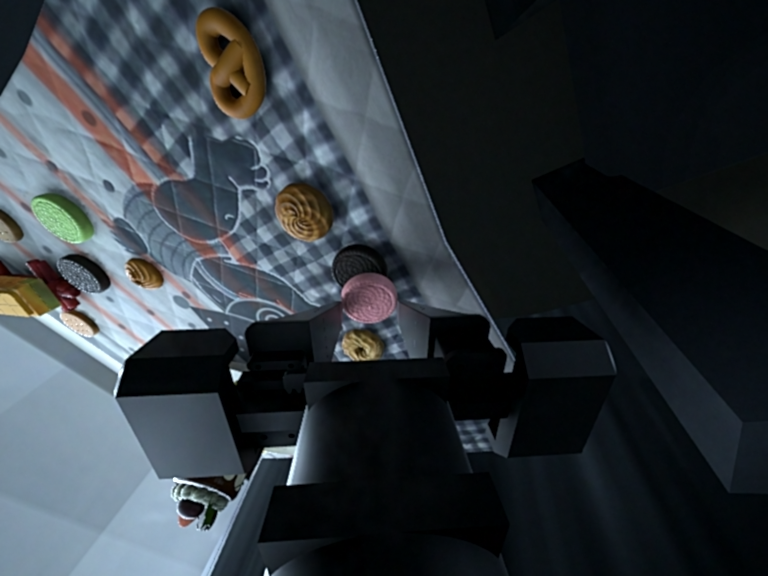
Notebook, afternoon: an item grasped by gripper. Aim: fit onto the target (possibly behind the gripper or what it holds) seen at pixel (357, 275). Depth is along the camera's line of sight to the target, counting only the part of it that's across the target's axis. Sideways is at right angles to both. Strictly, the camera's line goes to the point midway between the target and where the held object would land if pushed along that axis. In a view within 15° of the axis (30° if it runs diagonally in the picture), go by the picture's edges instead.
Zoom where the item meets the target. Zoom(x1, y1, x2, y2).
zoom(290, 210, 420, 340)
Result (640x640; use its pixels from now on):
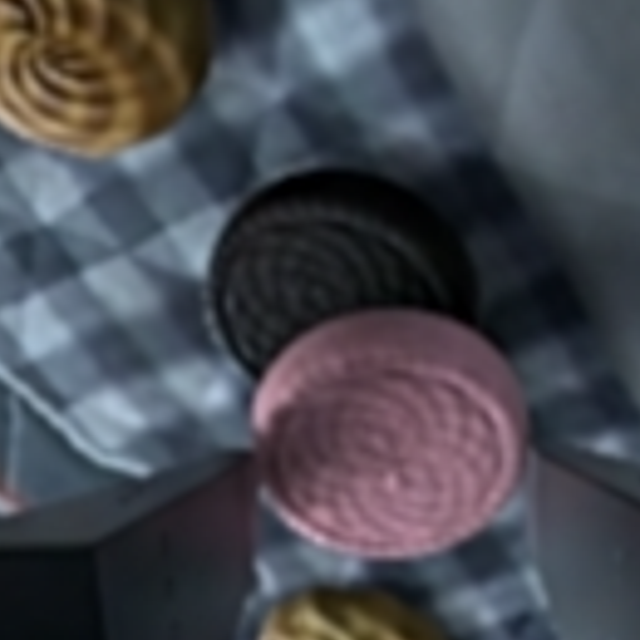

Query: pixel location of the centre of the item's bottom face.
(390, 417)

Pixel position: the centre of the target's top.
(333, 321)

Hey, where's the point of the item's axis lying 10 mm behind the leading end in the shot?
(392, 461)

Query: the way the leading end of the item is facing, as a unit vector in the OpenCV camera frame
[-0.06, -0.60, 0.80]

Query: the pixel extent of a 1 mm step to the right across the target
6.8

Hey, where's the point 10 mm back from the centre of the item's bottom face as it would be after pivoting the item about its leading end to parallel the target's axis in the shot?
(374, 460)

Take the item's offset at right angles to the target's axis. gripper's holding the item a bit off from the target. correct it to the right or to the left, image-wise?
to the left

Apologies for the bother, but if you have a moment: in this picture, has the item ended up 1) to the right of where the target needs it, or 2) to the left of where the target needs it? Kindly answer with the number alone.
1

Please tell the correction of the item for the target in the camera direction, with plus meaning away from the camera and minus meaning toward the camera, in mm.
-6.3 mm

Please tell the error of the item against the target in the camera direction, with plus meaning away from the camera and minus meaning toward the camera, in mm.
+6.3 mm

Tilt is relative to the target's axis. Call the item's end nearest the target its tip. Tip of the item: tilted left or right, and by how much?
Left by 14°

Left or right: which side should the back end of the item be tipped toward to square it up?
Left
